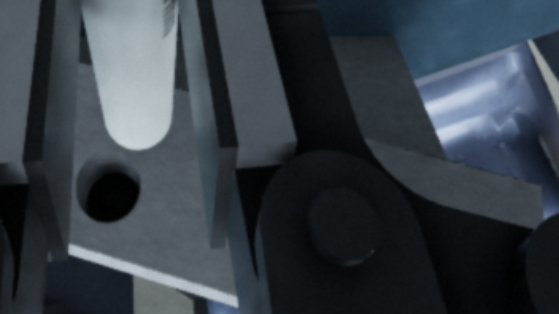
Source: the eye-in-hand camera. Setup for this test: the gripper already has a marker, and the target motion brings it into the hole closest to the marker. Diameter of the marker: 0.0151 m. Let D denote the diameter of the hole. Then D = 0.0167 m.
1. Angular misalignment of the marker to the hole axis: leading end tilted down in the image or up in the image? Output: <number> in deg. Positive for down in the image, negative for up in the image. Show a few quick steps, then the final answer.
Leading end at (138, 114)
50 mm back along its center line: (131, 20)
If it were straight, that would be at (130, 34)
The difference has a component of 13.8 px up in the image
At about 5.96 px/mm, that's 13.8 / 5.96 = 2.3 mm
Its back end leans asin(2.3 / 50) = 3° that way, so its leading end points down in the image
So: 3
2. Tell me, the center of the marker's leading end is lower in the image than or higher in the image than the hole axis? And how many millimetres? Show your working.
Leading end at (138, 114), hole at (108, 185)
Gap along the axis ≈ 34.6 mm
Pushed straight in, it lands at (141, 148)
Its miss has a component of 37.3 px up in the image
Scale that way ≈ 4.19 px/mm
Offset = 37.3 / 4.19 = 8.9 mm
So: Higher, 8.9 mm
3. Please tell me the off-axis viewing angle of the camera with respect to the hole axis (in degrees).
10°
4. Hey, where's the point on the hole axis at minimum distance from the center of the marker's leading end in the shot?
(98, 157)
